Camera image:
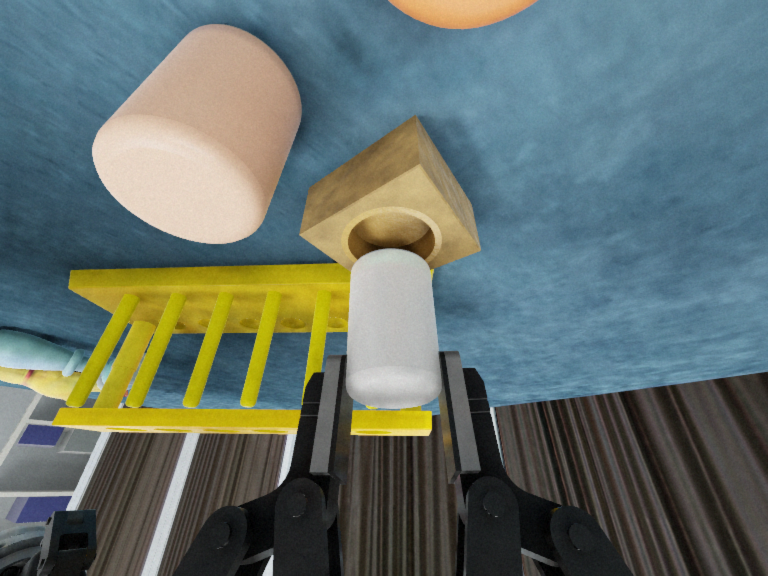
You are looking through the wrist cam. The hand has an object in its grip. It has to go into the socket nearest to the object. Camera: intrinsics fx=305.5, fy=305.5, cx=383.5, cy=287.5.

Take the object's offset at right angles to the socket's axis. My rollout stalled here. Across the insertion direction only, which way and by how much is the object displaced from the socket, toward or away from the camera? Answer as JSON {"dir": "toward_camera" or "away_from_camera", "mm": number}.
{"dir": "away_from_camera", "mm": 15.0}
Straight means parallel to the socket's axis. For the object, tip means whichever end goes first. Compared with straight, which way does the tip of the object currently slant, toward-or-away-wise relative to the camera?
Away from the camera
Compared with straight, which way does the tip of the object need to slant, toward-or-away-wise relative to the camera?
Toward the camera
